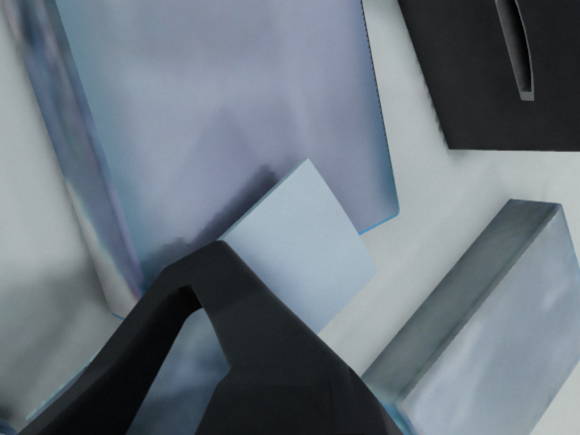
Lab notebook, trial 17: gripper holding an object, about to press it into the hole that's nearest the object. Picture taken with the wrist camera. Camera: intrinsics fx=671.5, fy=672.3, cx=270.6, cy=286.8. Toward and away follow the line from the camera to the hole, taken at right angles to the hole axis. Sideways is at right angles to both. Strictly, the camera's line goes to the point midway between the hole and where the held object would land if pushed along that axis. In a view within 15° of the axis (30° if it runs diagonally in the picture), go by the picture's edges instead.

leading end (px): (345, 218)
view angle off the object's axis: 71 degrees
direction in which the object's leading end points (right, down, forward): [0.71, -0.68, 0.18]
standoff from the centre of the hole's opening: 7.77 cm
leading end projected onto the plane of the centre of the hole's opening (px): (525, 40)
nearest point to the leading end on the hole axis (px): (331, 205)
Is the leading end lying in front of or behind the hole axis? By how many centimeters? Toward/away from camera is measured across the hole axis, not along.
in front, 0.04 cm
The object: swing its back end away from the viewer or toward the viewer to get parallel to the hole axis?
toward
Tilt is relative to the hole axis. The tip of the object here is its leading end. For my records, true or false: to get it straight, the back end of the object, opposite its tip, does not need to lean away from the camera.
True
